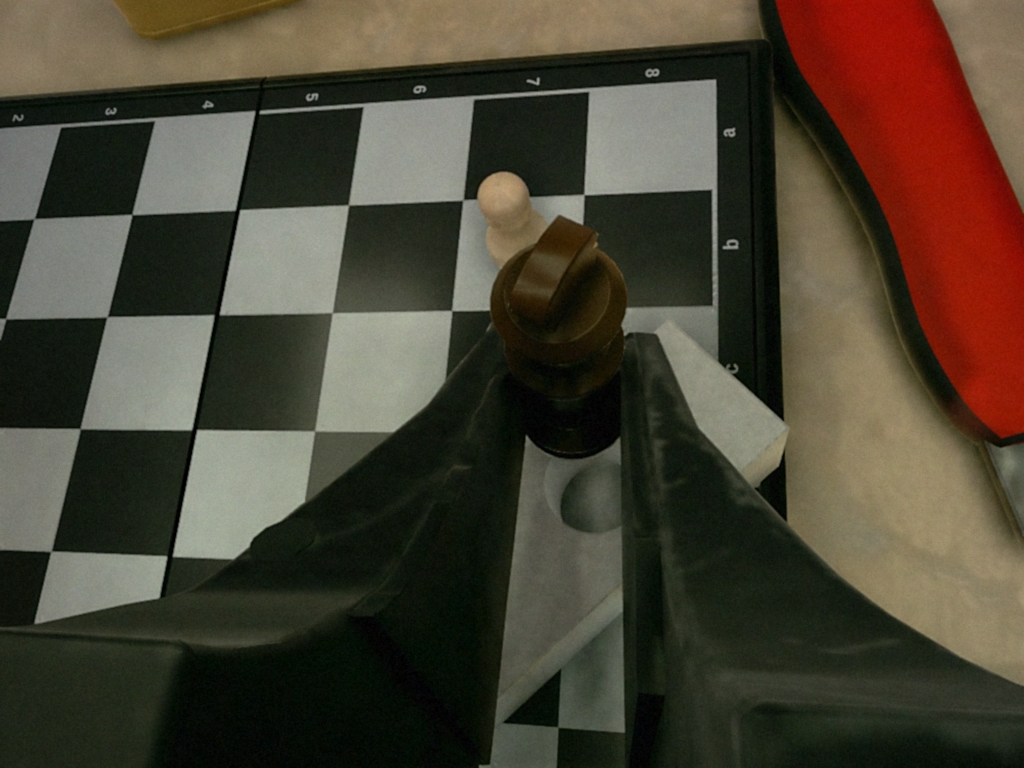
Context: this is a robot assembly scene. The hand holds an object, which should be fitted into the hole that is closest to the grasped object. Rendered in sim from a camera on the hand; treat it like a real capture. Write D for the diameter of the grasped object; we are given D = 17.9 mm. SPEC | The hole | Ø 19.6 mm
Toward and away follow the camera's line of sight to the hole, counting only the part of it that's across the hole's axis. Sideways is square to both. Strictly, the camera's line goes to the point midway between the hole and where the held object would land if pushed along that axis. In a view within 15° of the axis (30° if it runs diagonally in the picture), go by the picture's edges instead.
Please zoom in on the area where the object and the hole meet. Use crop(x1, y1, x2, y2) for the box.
crop(370, 160, 780, 570)
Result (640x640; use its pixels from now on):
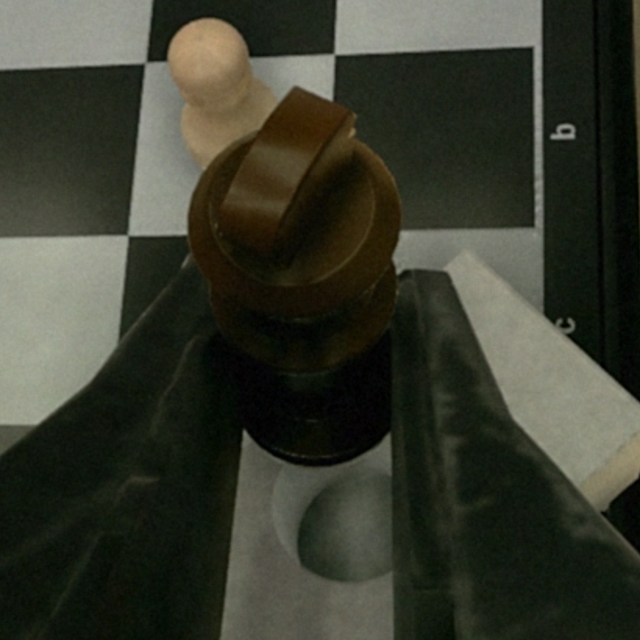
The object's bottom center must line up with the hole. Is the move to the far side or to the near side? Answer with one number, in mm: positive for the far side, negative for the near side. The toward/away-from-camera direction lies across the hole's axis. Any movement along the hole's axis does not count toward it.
-5.0
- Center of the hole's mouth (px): (350, 503)
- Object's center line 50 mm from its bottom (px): (288, 182)
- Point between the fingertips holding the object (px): (315, 250)
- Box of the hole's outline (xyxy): [272, 427, 430, 581]
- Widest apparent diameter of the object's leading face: 164 px
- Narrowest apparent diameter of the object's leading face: 153 px
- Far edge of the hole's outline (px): (320, 433)
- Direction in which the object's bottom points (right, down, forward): [0.11, 0.35, 0.93]
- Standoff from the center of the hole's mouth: 26.9 mm
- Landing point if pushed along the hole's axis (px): (346, 463)
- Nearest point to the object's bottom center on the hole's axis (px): (323, 441)
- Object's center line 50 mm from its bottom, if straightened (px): (232, 188)
